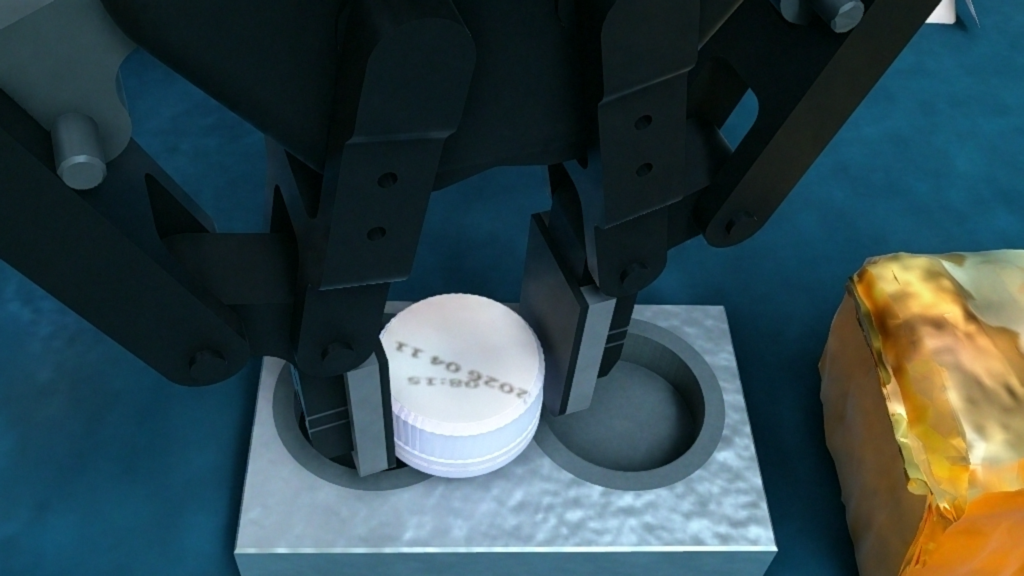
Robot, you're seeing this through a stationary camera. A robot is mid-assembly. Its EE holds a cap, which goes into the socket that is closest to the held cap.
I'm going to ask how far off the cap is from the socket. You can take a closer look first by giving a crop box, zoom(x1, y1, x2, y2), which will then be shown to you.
zoom(190, 16, 750, 576)
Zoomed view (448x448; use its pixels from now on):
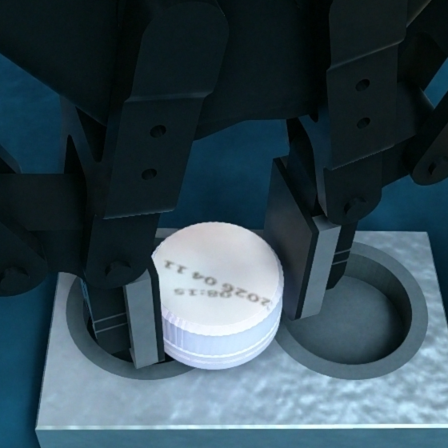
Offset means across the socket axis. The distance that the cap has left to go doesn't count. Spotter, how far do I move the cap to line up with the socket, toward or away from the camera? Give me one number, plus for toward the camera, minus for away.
-3.2 mm
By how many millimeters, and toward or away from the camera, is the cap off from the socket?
3.2 mm toward the camera.
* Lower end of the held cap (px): [213, 310]
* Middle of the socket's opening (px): [151, 304]
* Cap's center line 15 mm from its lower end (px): [214, 275]
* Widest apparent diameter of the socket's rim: 137 px
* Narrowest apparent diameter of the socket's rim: 114 px
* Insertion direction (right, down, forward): [-0.07, 0.64, 0.77]
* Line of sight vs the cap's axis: 33 degrees
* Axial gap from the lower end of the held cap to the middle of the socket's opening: 1.4 mm
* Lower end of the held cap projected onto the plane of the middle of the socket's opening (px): [213, 313]
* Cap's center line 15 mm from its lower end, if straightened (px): [215, 274]
